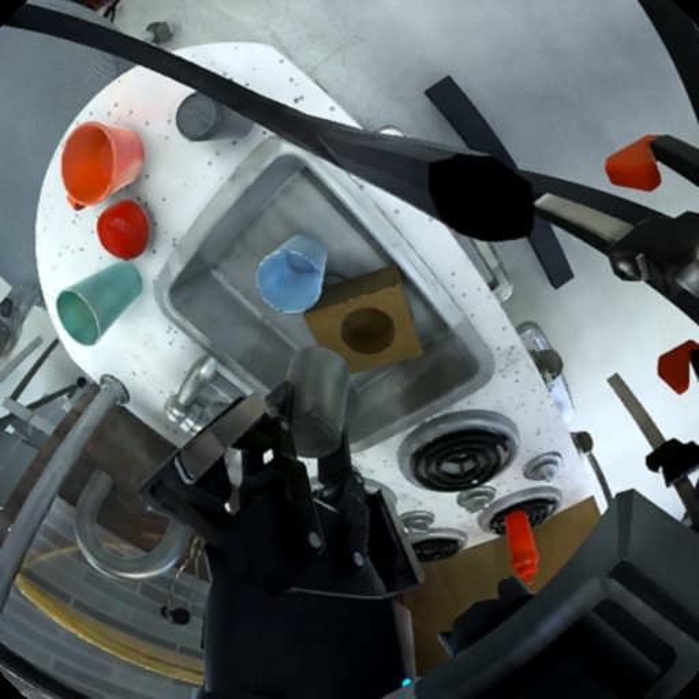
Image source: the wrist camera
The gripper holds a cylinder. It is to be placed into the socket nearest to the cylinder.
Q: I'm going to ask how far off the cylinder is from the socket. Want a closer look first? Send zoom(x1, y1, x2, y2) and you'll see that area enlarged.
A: zoom(230, 240, 440, 450)
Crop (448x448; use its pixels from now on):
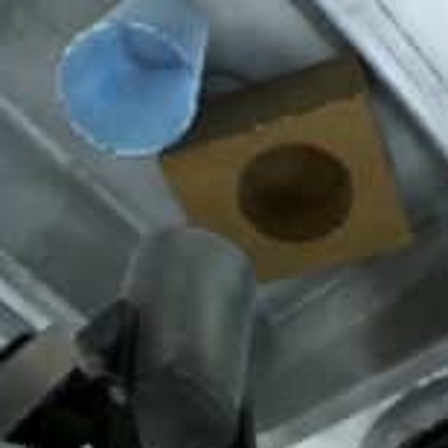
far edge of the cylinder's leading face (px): (188, 325)
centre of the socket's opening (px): (295, 195)
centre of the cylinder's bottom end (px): (192, 278)
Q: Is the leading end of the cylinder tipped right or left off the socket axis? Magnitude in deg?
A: right, 0.1°
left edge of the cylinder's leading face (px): (128, 269)
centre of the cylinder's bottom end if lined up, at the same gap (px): (291, 279)
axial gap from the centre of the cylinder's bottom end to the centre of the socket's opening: 53 mm
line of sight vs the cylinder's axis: 40.3°
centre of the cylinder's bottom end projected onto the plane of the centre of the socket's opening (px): (211, 195)
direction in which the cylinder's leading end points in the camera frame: [0.08, -0.58, 0.81]
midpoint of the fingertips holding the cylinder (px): (166, 366)
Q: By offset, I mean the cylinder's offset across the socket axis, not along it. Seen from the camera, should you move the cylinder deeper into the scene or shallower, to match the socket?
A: Shallower
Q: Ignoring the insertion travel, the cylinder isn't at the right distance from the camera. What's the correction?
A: Bring it closer to the camera.
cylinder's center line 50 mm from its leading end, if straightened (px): (167, 389)
